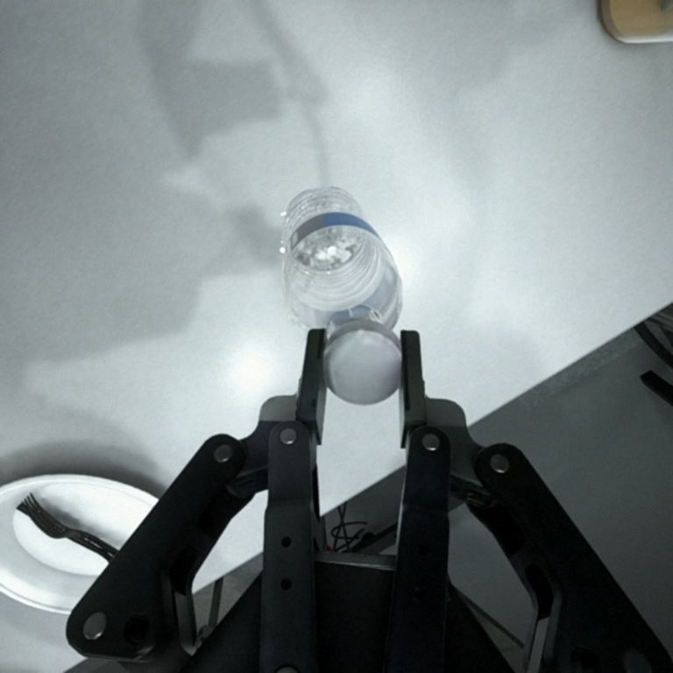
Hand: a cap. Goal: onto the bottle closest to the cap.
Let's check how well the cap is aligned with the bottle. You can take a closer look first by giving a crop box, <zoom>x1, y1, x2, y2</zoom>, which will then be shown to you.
<zoom>280, 270, 430, 420</zoom>
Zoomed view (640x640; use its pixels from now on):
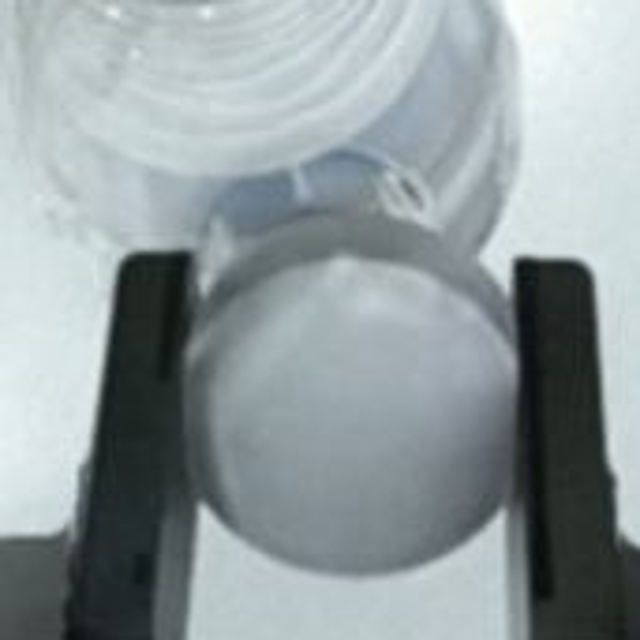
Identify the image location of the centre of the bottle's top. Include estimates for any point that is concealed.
(330, 304)
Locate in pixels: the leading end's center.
(355, 366)
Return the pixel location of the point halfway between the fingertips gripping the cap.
(356, 323)
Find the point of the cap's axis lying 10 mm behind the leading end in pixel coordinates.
(351, 416)
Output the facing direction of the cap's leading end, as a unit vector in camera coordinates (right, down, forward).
[0.09, -0.37, 0.92]
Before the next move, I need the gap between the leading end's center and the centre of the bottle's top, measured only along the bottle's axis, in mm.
16
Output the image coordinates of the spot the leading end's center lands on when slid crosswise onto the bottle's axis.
(356, 390)
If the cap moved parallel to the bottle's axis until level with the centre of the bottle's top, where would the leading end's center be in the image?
(329, 280)
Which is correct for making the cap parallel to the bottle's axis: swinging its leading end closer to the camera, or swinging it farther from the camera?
closer
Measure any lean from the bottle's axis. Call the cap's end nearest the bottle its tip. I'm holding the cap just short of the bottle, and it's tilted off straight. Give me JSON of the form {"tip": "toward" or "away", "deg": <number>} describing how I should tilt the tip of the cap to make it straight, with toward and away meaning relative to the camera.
{"tip": "toward", "deg": 9}
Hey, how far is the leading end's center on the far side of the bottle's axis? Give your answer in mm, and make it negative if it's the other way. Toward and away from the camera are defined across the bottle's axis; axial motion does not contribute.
-2
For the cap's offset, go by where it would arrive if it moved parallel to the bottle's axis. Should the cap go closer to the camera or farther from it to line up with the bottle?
Farther
